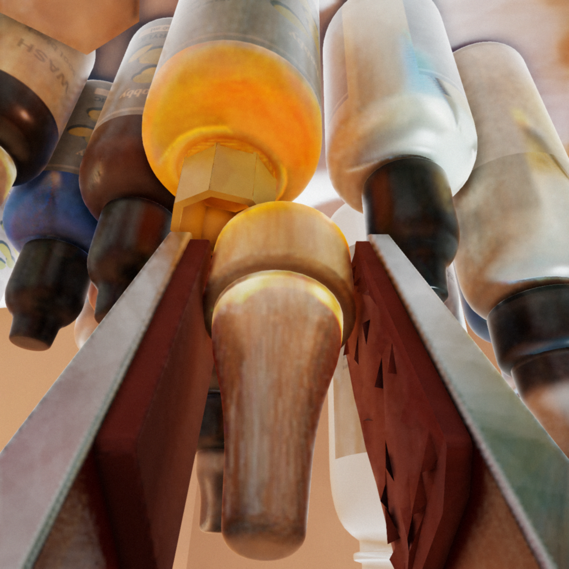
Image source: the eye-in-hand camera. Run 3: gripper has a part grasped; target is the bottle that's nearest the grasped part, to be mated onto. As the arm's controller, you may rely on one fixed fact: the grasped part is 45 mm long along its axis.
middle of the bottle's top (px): (221, 227)
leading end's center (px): (282, 261)
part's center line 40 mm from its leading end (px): (266, 494)
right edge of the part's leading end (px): (348, 269)
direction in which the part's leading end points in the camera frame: [0.03, -0.61, 0.79]
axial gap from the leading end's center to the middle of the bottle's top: 4.9 mm
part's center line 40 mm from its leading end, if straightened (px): (269, 531)
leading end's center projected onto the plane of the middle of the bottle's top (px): (283, 238)

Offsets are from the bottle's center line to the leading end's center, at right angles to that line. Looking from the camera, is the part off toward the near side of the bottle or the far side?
Far side

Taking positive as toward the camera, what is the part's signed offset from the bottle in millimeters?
-1.1 mm

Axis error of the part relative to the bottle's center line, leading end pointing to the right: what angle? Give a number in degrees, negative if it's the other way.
+2.3

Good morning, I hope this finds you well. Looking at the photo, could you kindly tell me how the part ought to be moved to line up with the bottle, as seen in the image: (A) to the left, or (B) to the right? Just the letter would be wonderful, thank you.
A

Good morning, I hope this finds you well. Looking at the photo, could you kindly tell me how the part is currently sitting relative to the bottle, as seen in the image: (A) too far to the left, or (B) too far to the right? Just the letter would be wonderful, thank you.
B

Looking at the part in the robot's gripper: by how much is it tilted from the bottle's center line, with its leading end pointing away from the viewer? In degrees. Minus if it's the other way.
+18.7

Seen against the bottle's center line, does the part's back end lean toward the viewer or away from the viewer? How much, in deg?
toward, 18.7°
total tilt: 18.8°
